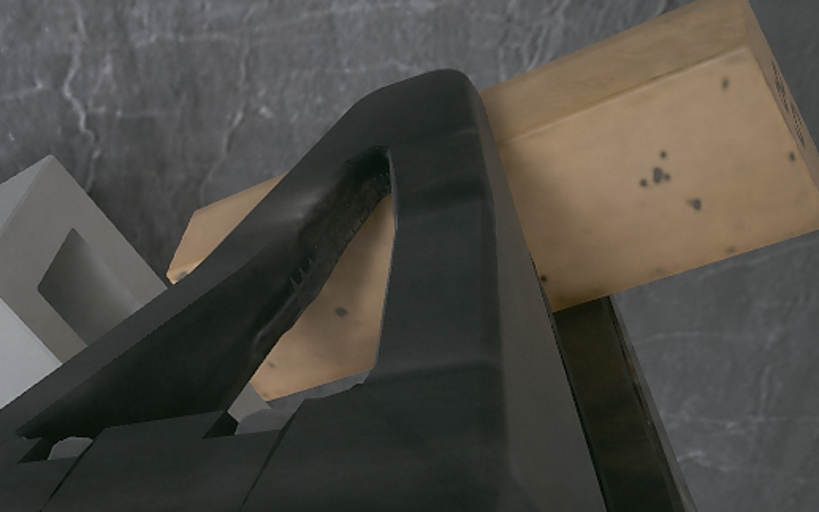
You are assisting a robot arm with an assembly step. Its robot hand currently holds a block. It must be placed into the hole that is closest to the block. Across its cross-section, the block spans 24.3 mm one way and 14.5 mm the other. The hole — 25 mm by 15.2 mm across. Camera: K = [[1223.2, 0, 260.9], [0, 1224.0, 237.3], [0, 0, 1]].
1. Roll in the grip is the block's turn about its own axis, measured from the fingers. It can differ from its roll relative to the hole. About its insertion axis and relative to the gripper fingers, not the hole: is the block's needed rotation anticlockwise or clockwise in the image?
anticlockwise

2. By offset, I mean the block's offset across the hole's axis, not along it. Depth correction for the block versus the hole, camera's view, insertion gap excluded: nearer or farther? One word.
nearer

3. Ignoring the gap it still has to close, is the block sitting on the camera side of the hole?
No

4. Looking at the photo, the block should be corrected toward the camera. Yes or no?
Yes

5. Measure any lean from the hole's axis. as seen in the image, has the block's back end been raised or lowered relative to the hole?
it's been lowered.

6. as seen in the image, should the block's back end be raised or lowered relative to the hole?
it should be raised.

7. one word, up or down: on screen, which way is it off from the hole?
down

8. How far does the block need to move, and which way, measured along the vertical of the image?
5 mm toward the top

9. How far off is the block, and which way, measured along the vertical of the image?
5 mm toward the bottom
